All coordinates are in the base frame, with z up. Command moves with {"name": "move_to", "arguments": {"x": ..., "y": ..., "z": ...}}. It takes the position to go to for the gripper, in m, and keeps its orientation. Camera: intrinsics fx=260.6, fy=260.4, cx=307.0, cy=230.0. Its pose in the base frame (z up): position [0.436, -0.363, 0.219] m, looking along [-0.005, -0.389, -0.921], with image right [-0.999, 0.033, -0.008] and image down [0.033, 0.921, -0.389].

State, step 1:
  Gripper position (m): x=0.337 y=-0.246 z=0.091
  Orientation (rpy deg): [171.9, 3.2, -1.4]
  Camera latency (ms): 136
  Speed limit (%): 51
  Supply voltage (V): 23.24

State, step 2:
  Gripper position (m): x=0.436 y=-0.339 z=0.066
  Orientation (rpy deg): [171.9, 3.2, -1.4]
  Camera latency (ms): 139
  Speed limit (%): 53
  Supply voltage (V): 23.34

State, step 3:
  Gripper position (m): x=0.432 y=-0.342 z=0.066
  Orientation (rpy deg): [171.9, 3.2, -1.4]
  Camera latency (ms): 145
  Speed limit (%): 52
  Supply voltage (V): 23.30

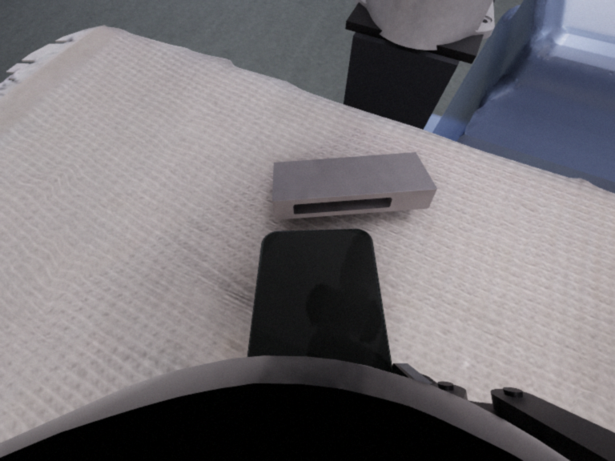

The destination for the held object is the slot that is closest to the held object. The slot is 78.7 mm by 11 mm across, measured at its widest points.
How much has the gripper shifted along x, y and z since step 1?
x=0.095 y=-0.096 z=-0.025
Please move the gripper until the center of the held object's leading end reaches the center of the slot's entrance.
{"name": "move_to", "arguments": {"x": 0.409, "y": -0.370, "z": 0.051}}
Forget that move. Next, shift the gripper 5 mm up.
{"name": "move_to", "arguments": {"x": 0.432, "y": -0.342, "z": 0.071}}
